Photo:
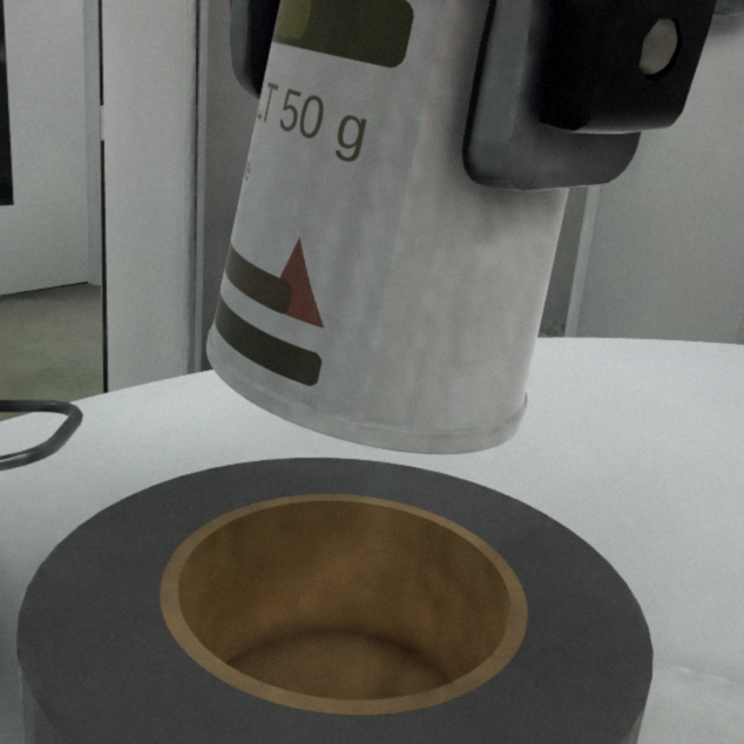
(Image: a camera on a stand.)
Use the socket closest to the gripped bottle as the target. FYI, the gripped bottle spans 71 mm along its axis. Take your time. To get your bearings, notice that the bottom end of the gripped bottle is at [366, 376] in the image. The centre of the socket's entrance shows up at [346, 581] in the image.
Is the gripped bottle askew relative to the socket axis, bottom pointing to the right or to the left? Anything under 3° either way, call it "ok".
Left
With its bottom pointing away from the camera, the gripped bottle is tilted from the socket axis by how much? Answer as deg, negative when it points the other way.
1
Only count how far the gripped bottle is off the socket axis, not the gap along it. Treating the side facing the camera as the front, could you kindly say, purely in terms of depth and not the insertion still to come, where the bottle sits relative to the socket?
Behind it
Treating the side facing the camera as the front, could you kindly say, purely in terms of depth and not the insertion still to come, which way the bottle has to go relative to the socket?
Toward the front
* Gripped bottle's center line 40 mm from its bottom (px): [439, 75]
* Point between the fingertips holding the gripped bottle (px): [413, 150]
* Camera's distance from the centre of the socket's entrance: 12.8 cm
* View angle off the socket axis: 57°
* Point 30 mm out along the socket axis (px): [363, 391]
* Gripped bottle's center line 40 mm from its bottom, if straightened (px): [393, 67]
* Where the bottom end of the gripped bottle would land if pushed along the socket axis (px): [349, 577]
